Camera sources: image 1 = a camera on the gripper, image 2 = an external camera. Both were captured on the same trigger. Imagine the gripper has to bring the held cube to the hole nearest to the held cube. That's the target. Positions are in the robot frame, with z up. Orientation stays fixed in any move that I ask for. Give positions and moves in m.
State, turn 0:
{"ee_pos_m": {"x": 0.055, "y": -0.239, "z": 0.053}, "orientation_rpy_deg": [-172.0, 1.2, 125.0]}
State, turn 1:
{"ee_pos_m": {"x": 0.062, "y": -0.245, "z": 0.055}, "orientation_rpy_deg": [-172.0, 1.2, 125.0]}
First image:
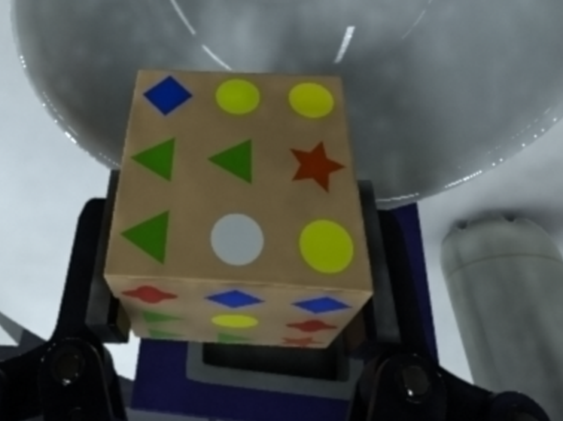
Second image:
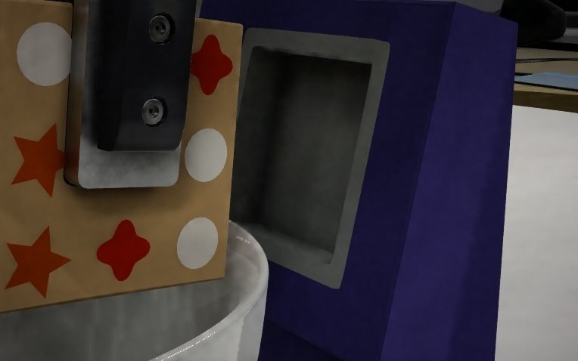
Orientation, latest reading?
[-172.0, 1.2, 125.0]
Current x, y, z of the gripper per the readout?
{"x": 0.062, "y": -0.245, "z": 0.055}
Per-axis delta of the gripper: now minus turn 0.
{"x": 0.007, "y": -0.006, "z": 0.002}
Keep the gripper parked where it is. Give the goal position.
{"x": 0.062, "y": -0.245, "z": 0.055}
